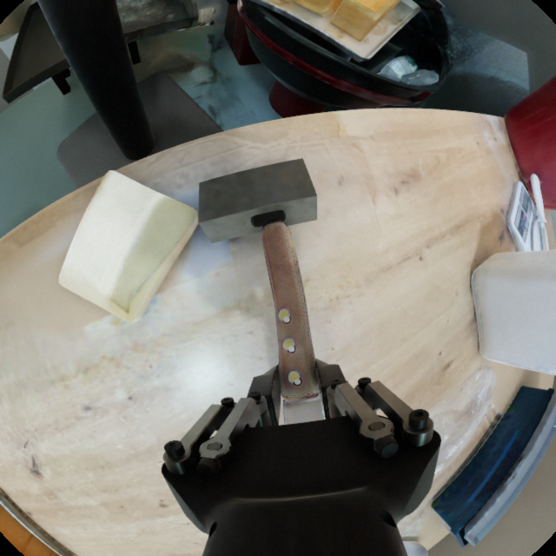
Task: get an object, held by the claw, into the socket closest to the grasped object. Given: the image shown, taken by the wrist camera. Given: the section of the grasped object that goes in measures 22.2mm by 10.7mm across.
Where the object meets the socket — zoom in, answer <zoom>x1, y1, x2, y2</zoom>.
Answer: <zoom>240, 170, 370, 300</zoom>
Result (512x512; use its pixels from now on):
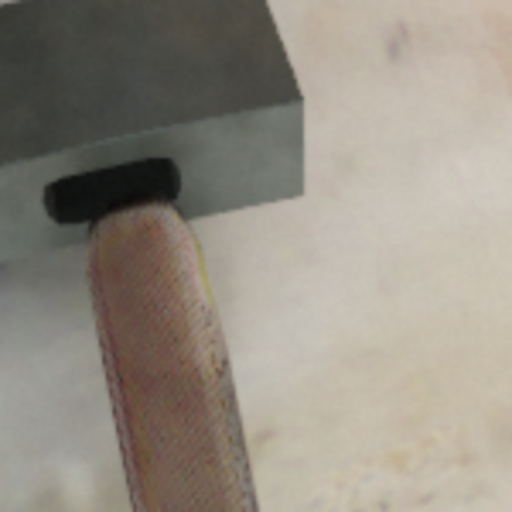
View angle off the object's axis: 65 degrees
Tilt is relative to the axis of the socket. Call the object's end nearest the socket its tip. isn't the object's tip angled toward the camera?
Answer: yes
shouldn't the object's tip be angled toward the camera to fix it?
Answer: no
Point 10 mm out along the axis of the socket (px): (120,234)
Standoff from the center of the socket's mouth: 1.9 mm
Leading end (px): (133,203)
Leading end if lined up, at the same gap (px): (113,199)
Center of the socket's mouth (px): (112,191)
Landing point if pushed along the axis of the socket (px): (131,195)
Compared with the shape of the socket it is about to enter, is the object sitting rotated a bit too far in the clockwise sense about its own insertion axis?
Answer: No
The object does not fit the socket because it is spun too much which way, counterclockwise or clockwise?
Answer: counterclockwise
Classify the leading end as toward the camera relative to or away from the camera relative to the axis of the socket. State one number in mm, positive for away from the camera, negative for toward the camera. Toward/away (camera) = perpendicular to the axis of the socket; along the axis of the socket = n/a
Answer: 2.3
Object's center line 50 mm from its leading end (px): (180,465)
